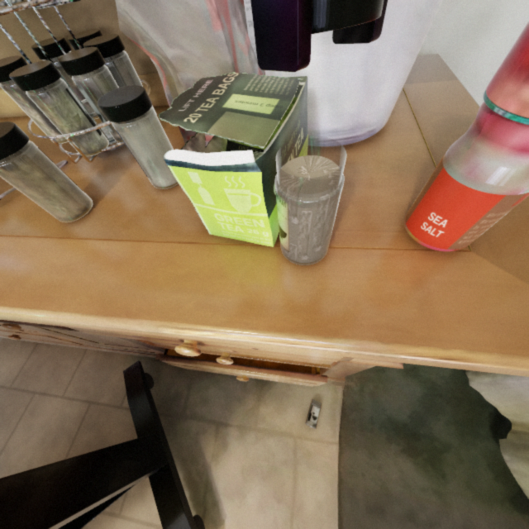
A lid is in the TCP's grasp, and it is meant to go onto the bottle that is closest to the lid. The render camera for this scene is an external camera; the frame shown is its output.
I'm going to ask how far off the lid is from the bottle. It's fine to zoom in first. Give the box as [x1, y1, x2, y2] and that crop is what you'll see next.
[180, 0, 460, 280]
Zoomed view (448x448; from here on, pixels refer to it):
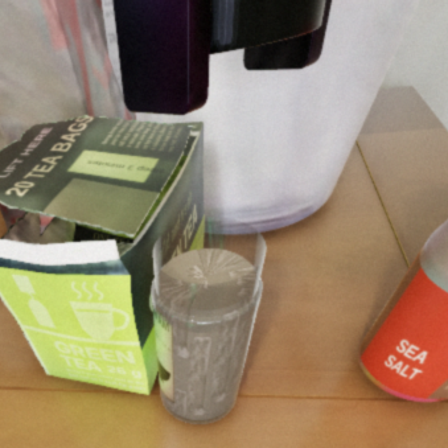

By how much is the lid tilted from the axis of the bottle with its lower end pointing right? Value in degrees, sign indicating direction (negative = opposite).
2

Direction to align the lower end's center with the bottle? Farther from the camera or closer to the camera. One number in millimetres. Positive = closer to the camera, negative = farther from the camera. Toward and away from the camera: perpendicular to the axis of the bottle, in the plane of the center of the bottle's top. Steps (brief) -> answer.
Lower end at (224, 42), bottle at (206, 277)
Gap along the axis ≈ 59.5 mm
Pushed straight on, it lands at (208, 255)
Its miss has a component of 21.4 px farther from the camera
Scale that way ≈ 1.59 px/mm
Offset = 21.4 / 1.59 = 13.5 mm
Answer: 13.5

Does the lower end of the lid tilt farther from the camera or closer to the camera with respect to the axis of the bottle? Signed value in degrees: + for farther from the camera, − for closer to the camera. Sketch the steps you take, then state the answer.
If it were straight, the lid would be seen about 78° from end-on
It's seen about 86° from end-on
Its top leans 86 - 78 = 8° farther from the camera, so its lower end points closer to the camera
Answer: -8
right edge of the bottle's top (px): (256, 277)
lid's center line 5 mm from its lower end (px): (225, 12)
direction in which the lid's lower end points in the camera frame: [0.13, 0.63, 0.76]
